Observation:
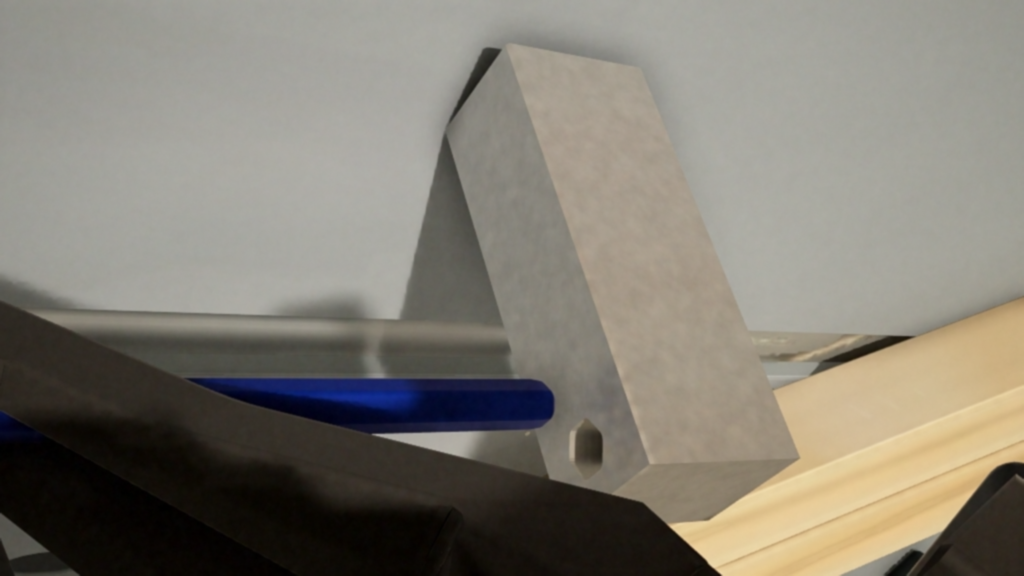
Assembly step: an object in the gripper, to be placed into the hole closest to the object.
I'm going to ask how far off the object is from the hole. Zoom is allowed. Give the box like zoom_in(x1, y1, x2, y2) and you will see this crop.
zoom_in(400, 250, 690, 540)
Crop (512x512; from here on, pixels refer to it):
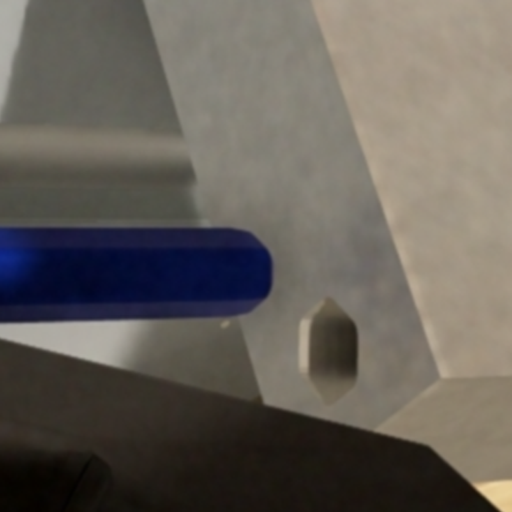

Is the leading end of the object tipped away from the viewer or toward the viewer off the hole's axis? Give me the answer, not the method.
away

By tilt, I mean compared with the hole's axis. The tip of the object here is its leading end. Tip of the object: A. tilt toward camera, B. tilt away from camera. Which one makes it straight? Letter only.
A

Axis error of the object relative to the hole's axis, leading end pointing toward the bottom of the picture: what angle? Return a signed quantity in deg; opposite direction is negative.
-0.3

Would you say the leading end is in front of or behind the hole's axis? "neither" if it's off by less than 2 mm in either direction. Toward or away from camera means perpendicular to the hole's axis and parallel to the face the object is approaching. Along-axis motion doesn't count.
neither

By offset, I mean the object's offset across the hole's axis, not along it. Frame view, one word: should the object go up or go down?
down

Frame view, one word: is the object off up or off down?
up

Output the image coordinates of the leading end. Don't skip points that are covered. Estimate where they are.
(260, 272)

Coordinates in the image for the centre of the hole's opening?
(327, 351)

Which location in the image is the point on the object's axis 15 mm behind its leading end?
(90, 274)

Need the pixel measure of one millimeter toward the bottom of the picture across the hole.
13.4

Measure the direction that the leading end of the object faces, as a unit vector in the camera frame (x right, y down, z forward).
[0.82, 0.05, 0.57]

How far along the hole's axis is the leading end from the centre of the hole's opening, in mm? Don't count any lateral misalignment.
5 mm

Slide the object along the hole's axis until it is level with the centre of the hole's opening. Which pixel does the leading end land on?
(314, 271)

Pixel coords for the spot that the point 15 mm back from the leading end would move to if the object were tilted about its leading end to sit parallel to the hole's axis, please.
(86, 273)
